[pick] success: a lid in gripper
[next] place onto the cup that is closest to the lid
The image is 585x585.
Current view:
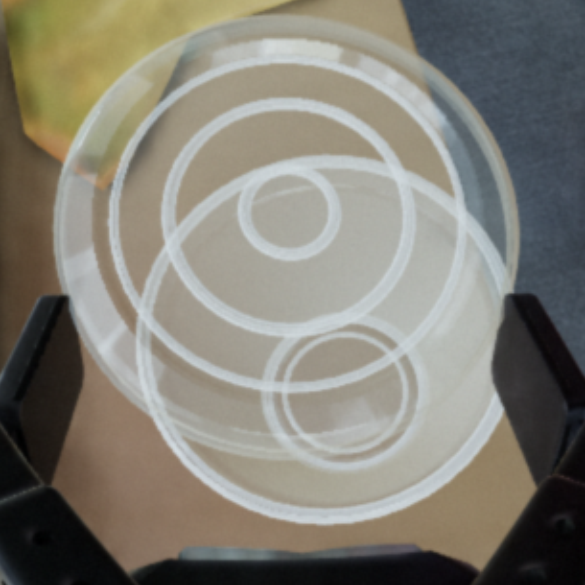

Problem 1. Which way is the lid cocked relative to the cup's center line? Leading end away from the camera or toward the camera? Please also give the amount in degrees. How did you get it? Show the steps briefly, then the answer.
Leading end at [287, 223]
10 mm back along its center line: [290, 207]
If it were straight, that would be at [281, 206]
The difference has a component of 3.3 px toward the camera
At about 4.73 px/mm, that's 3.3 / 4.73 = 0.7 mm
Its top leans asin(0.7 / 10) = 4° that way, so its leading end points away from the camera
Final answer: 4° away

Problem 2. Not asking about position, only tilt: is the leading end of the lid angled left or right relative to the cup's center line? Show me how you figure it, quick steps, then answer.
Leading end at [287, 223]
10 mm back along its center line: [290, 207]
If it were straight, that would be at [281, 206]
The difference has a component of 7.7 px right
At about 5.12 px/mm, that's 7.7 / 5.12 = 1.5 mm
Its top leans asin(1.5 / 10) = 9° that way, so its leading end points left
Final answer: left

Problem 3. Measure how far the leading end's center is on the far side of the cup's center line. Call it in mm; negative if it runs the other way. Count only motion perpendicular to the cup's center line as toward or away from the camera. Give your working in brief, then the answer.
Leading end at [287, 223], cup at [323, 330]
Gap along the axis ≈ 30.6 mm
Pushed straight on, it lands at [302, 265]
Its miss has a component of 67.5 px away from the camera
Scale that way ≈ 3.98 px/mm
Offset = 67.5 / 3.98 = 17.0 mm
Final answer: 17.0

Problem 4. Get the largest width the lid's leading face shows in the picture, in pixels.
457

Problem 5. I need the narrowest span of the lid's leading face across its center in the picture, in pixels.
429

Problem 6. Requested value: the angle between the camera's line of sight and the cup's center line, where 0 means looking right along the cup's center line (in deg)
13

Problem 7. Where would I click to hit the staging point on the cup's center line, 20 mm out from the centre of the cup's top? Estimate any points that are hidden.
[316, 311]

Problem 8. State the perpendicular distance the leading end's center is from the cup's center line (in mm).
17.0
